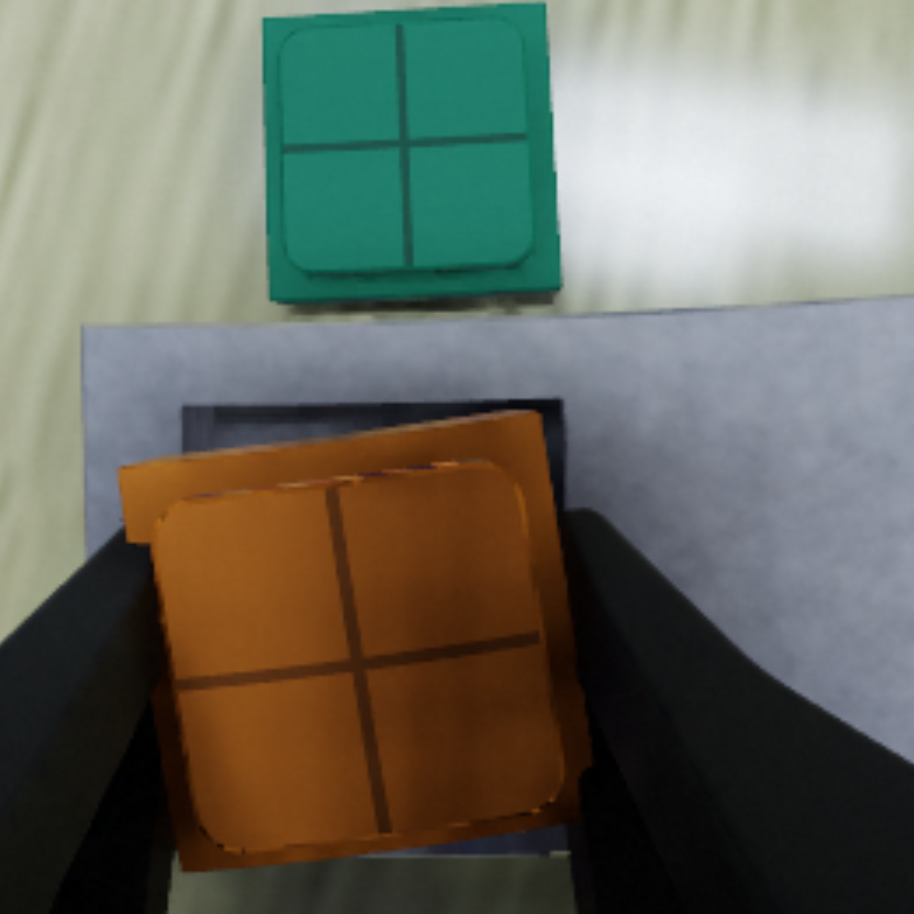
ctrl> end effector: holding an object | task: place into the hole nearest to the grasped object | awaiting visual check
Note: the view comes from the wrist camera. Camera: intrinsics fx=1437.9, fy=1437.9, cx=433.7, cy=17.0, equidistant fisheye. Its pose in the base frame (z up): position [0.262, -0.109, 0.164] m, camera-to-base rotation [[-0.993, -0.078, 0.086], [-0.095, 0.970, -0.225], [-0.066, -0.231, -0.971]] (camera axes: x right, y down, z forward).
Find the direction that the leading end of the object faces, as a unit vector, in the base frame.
[0.10, 0.04, -0.99]

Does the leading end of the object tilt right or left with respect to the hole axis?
Left

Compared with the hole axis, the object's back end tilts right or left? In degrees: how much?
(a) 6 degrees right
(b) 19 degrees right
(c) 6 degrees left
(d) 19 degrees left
a

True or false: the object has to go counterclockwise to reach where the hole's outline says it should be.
False.

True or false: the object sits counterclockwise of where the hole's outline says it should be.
True.

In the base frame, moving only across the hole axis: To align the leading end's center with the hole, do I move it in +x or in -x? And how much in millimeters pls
0 mm

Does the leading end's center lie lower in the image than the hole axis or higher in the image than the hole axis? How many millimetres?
0 mm

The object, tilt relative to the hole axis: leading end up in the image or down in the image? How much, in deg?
Down, 2 degrees

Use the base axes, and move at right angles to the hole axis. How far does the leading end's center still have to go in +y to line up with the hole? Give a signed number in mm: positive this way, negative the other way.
-1

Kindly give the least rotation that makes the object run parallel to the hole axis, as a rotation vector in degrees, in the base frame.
[-2, 6, 0]
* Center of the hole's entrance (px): [375, 594]
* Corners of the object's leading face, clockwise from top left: [155, 457], [515, 408], [568, 758], [209, 806]
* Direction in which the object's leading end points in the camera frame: [-0.04, 0.26, 0.96]
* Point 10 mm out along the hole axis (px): [362, 613]
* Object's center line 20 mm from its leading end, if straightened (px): [329, 661]
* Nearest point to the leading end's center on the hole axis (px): [366, 608]
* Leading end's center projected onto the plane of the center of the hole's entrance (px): [371, 599]
